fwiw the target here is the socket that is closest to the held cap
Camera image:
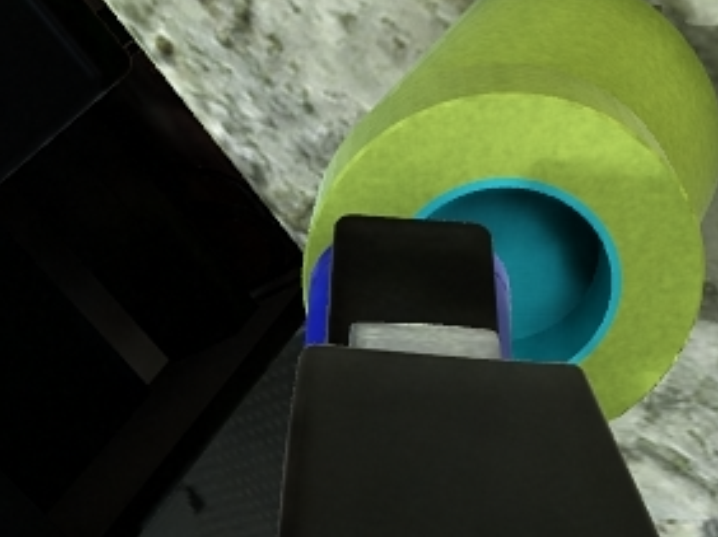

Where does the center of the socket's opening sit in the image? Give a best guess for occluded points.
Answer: (502, 288)
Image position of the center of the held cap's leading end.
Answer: (409, 290)
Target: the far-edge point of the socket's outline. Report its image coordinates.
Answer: (506, 381)
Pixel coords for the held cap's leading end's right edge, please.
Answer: (509, 286)
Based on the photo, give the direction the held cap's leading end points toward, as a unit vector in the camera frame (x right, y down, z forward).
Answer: [0.02, -0.73, 0.68]
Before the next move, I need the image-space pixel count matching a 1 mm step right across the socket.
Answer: 6.2
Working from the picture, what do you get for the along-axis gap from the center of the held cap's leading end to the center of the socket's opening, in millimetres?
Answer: 8.0 mm
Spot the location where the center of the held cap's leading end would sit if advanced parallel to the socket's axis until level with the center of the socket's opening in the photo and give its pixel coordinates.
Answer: (410, 268)
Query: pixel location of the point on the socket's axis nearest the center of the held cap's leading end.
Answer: (505, 311)
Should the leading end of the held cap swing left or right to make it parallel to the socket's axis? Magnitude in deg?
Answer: Left, 2°
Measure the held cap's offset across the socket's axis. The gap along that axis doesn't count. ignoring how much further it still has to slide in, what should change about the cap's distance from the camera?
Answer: make it farther
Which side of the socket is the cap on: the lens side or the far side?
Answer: the lens side
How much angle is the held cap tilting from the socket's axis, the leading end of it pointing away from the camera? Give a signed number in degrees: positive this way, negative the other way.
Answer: -20
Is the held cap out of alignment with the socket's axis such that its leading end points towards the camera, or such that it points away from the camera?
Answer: Towards
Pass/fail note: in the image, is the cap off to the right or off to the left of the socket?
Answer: Off to the left
